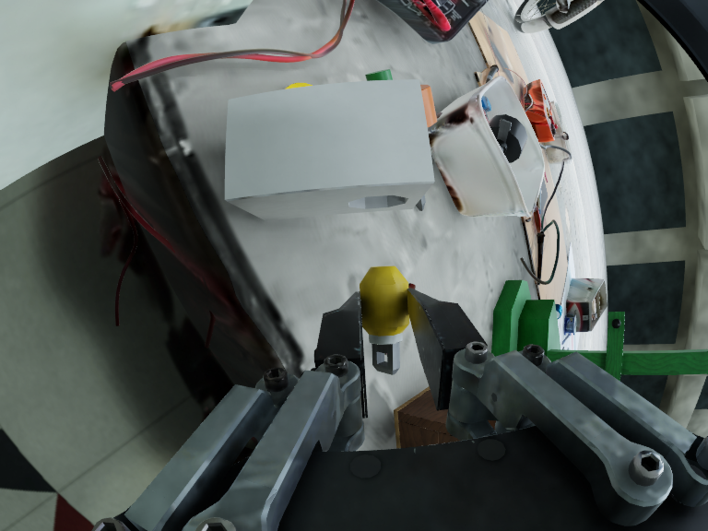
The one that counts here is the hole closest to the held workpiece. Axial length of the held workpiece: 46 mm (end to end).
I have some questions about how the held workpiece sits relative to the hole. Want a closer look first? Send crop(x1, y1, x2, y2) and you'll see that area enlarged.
crop(230, 160, 500, 430)
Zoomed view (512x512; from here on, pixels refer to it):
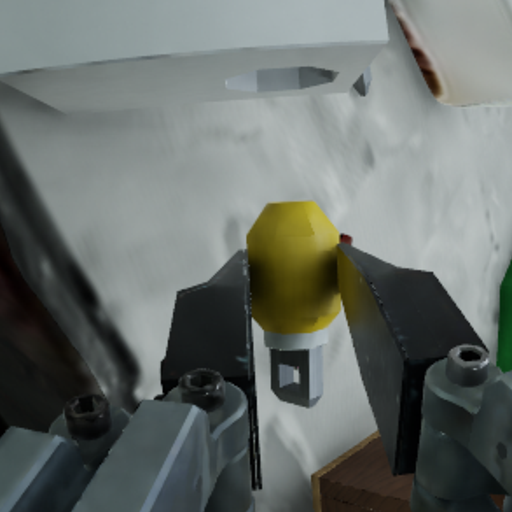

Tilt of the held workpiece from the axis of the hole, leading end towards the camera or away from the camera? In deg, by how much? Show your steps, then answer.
If it were straight, the held workpiece would be seen about 90° from end-on
It's seen about 91° from end-on
Its back end leans 91 - 90 = 1° away from the camera, so its leading end points towards the camera
Answer: 1 degree towards

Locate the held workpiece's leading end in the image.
(290, 201)

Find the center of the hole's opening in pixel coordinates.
(281, 80)

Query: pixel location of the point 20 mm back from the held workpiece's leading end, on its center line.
(293, 291)

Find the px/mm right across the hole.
4.4

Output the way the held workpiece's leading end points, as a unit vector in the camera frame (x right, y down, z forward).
[-0.04, -1.00, -0.01]

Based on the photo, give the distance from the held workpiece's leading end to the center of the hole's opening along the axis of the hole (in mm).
27.4

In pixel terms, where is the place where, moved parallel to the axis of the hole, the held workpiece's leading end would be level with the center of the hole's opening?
(280, 78)

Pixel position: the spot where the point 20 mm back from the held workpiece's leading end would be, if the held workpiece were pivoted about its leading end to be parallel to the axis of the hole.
(296, 291)
